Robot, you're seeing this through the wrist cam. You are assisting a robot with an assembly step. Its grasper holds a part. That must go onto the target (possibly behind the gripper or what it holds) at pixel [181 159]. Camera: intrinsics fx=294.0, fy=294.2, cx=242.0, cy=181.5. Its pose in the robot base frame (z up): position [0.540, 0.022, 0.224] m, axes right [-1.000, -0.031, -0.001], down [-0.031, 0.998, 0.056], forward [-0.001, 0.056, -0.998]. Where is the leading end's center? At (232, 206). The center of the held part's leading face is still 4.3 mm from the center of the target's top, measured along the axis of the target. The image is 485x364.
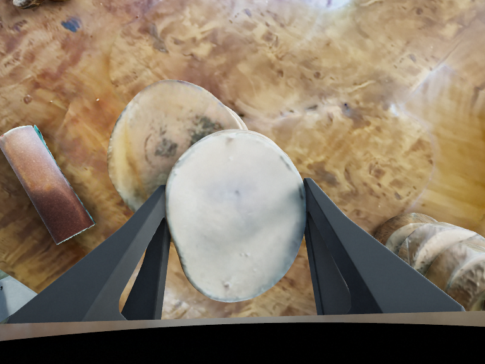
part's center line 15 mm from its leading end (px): (231, 212)
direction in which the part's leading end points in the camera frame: [0.01, -0.12, 0.99]
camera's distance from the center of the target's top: 15.4 cm
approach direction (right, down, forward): [0.00, -0.06, 1.00]
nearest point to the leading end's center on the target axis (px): (180, 158)
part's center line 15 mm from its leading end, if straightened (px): (231, 210)
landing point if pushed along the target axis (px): (233, 204)
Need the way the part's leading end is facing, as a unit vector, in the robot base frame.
[-0.01, -0.07, -1.00]
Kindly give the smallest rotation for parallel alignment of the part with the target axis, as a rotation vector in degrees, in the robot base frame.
[4, -1, 0]
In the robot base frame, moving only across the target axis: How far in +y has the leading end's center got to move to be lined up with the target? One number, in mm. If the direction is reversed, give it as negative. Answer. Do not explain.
-22.7
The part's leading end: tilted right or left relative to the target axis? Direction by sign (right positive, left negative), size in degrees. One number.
1
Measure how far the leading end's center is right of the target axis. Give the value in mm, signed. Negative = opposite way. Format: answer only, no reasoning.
26.0
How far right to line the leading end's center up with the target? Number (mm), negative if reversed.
-26.0
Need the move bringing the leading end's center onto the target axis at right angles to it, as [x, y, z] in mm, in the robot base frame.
[26.8, -22.7, 0.0]
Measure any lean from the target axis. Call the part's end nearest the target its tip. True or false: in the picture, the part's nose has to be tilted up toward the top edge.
False
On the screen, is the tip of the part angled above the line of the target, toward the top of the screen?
Yes
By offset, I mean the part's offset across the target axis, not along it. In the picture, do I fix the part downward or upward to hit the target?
Fix it upward in the picture.
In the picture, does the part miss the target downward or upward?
It misses downward in the picture.
